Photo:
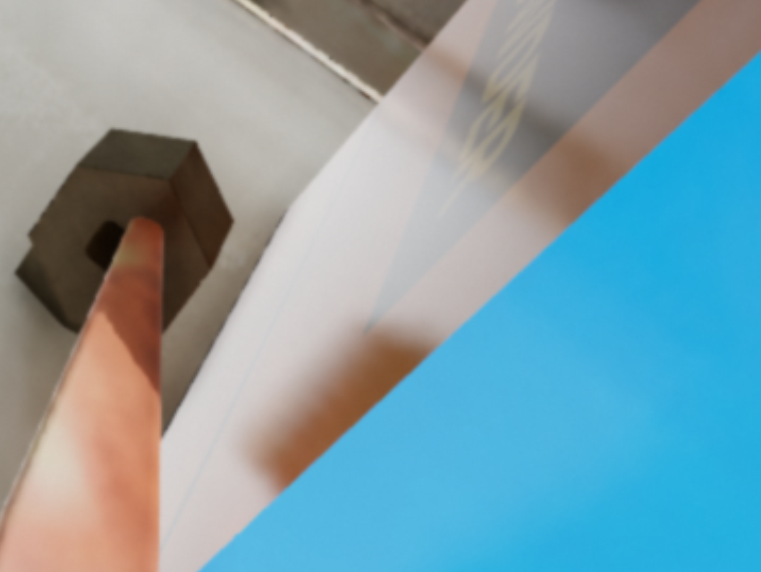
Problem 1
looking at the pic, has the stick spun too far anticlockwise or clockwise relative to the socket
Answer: anticlockwise
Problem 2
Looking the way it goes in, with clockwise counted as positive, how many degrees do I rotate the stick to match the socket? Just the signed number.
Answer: +15.0
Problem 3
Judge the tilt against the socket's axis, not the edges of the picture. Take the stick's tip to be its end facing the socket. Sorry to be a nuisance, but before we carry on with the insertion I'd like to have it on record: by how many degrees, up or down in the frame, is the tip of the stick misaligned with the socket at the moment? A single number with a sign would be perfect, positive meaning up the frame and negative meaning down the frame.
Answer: +2.8°
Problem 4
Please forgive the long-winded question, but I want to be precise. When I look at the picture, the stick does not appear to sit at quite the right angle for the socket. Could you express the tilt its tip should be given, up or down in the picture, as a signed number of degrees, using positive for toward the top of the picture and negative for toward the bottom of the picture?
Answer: -2.8°
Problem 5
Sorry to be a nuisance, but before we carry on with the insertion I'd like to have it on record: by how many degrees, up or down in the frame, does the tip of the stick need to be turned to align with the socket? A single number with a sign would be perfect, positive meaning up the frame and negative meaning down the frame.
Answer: -2.8°
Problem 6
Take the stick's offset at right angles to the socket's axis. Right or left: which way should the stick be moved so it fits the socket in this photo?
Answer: left
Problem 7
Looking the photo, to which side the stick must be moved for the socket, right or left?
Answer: Left
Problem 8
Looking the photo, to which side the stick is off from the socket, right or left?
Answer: Right
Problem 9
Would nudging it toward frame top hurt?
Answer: Yes
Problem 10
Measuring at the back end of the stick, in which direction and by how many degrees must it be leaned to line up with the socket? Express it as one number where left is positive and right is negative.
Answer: +8.5°
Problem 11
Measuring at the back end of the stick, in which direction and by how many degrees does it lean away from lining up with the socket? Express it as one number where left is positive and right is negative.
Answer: -8.5°
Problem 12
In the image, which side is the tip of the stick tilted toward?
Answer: Left
